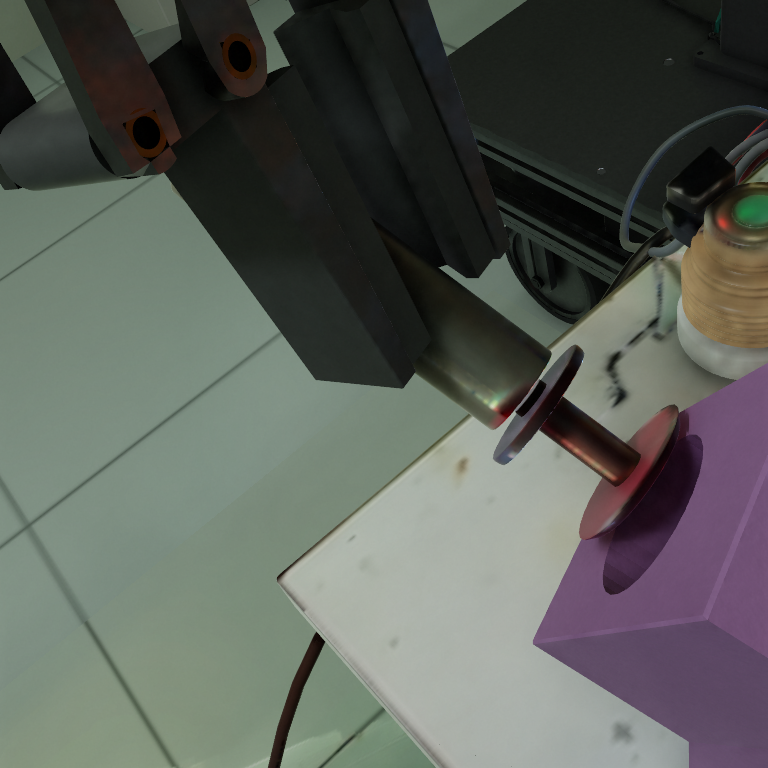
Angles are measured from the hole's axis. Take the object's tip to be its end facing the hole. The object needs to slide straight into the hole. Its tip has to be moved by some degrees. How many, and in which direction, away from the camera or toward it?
2 degrees, away from the camera.
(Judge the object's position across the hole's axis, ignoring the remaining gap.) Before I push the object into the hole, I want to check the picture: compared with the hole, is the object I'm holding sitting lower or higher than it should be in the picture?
higher
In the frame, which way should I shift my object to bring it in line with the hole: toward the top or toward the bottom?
bottom
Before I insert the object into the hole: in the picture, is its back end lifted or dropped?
Lifted
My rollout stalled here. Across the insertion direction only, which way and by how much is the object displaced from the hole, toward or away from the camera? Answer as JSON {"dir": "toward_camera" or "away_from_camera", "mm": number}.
{"dir": "away_from_camera", "mm": 12.6}
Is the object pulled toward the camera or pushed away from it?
pushed
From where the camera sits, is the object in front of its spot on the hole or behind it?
behind
